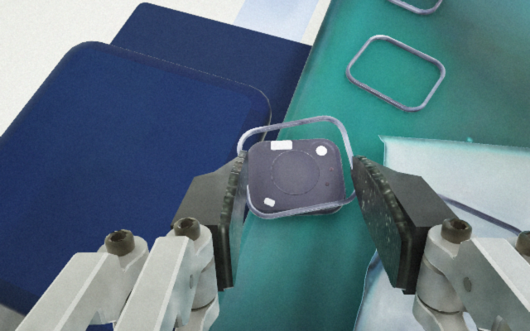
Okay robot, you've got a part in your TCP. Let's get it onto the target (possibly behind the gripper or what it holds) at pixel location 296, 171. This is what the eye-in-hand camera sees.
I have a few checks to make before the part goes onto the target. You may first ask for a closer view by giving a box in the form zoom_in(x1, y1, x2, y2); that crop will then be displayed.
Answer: zoom_in(200, 90, 380, 270)
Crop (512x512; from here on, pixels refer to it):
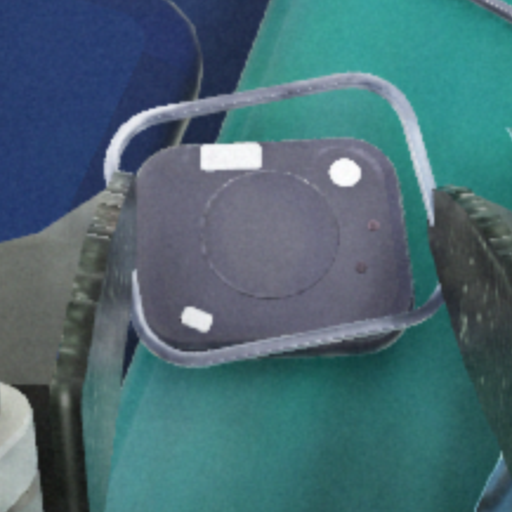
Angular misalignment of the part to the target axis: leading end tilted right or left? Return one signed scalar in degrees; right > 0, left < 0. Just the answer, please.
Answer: -1
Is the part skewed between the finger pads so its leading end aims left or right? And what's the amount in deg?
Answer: Unclear from this view: somewhere between 14 degrees left and 17 degrees right. I'd look again from closer, or from another side.
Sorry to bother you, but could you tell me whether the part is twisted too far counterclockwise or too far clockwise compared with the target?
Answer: Counterclockwise
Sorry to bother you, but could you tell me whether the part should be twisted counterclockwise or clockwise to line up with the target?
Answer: Clockwise
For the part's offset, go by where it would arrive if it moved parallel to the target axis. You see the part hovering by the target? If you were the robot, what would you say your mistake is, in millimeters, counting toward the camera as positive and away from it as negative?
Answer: +3.1 mm
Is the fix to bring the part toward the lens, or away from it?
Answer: Away from the lens, 3.1 mm.
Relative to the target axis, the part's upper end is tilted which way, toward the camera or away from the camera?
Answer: toward
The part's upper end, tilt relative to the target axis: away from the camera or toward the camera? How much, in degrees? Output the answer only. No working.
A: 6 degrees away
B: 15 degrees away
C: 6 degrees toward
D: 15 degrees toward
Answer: C
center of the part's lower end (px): [275, 216]
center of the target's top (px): [274, 230]
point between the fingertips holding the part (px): [279, 203]
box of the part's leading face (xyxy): [108, 78, 452, 367]
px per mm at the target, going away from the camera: 6.2
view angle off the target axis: 23 degrees
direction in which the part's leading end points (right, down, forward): [0.03, 0.30, 0.95]
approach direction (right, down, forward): [0.04, 0.41, 0.91]
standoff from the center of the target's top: 12.1 mm
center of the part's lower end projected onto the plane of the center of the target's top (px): [271, 249]
